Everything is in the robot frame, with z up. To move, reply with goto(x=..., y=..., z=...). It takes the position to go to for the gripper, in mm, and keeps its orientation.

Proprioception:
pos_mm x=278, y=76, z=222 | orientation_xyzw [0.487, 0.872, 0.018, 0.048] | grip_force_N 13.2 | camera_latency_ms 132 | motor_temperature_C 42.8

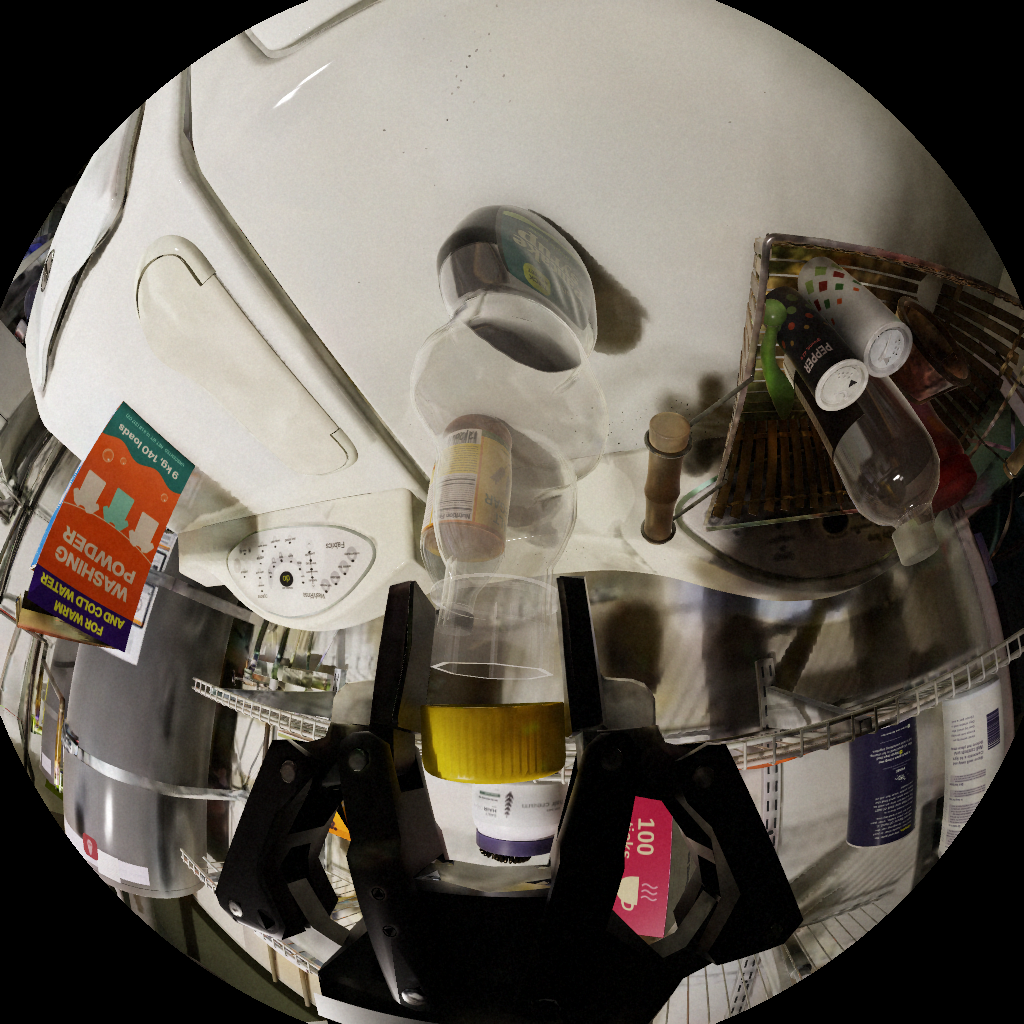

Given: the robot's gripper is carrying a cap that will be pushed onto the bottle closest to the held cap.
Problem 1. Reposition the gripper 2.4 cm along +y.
goto(x=278, y=100, z=222)
